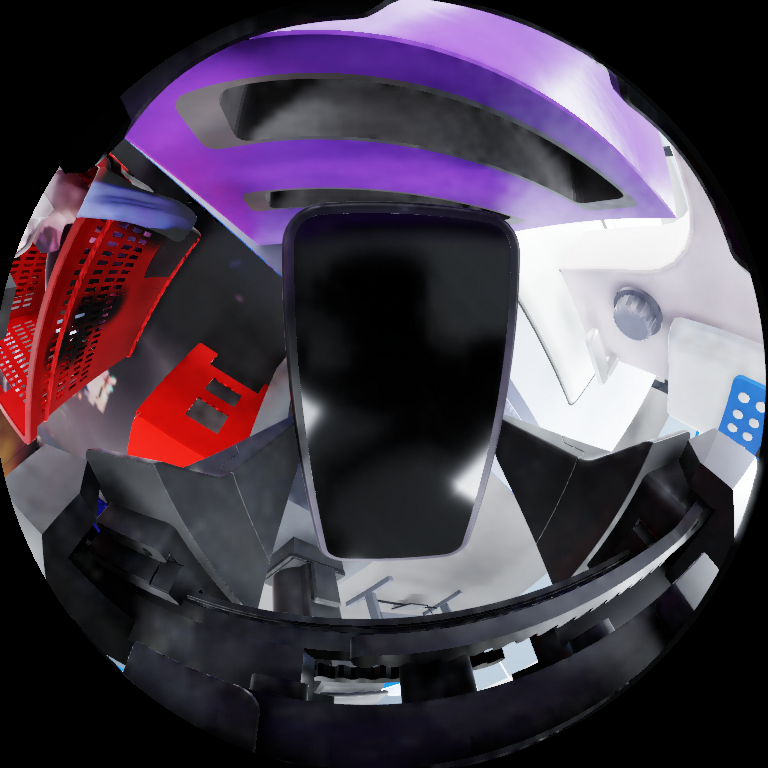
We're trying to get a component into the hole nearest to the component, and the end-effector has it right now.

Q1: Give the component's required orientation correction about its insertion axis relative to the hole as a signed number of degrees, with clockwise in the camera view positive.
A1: 12.3°
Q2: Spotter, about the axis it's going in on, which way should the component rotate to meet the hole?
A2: Clockwise
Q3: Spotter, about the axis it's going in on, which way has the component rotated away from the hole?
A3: Counterclockwise
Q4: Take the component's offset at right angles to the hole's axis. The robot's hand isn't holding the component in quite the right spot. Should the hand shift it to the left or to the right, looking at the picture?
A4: It should shift it to the left.
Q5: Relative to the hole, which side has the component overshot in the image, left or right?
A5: Right
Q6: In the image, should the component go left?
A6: Yes
